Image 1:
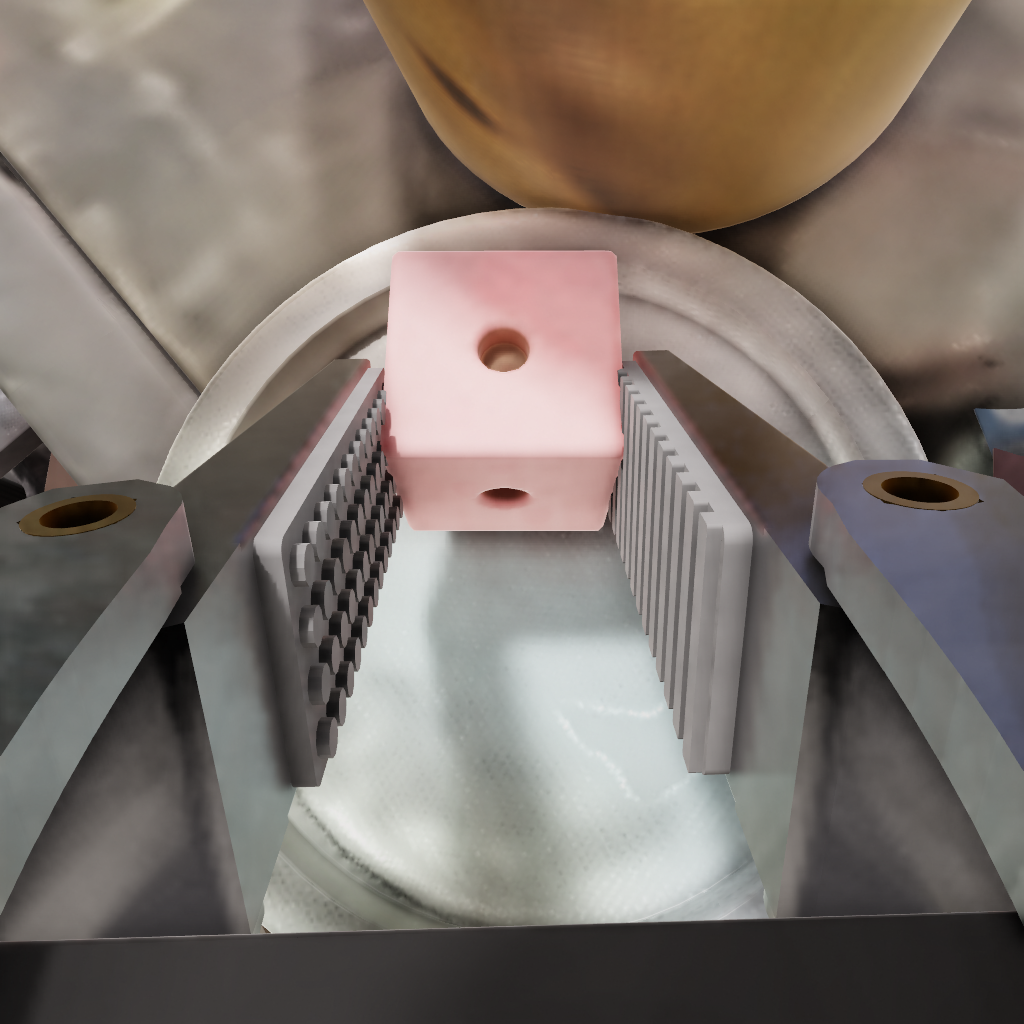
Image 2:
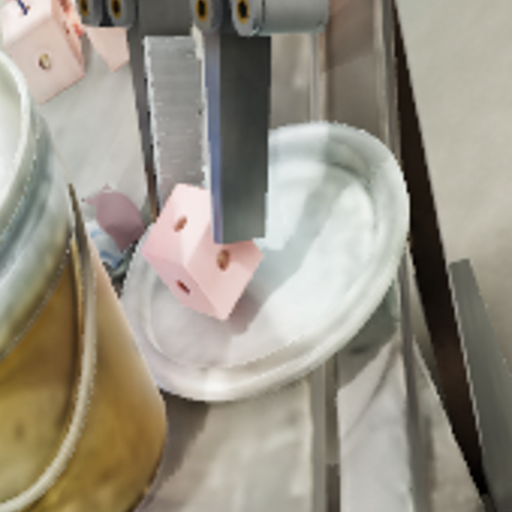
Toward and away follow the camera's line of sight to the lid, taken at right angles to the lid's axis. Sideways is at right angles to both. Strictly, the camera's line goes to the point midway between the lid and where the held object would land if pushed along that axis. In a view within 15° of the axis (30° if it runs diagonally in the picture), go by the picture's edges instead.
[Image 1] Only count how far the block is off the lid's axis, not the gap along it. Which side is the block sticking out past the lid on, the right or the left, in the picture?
left
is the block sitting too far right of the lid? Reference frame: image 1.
no
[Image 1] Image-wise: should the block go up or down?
Down
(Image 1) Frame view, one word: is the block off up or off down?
up
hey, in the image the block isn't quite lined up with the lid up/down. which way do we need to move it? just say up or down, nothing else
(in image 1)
down
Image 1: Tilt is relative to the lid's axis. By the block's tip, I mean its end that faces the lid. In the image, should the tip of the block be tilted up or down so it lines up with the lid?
up
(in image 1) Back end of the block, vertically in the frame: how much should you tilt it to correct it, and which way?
8°, down
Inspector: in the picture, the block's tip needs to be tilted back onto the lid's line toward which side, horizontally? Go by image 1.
Right
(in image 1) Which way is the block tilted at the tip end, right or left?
Left
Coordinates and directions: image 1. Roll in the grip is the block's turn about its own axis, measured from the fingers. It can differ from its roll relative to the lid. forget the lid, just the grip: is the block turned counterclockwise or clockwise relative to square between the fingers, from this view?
clockwise
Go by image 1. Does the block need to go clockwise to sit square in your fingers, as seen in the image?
No
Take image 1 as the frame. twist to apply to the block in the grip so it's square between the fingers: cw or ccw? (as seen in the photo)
ccw
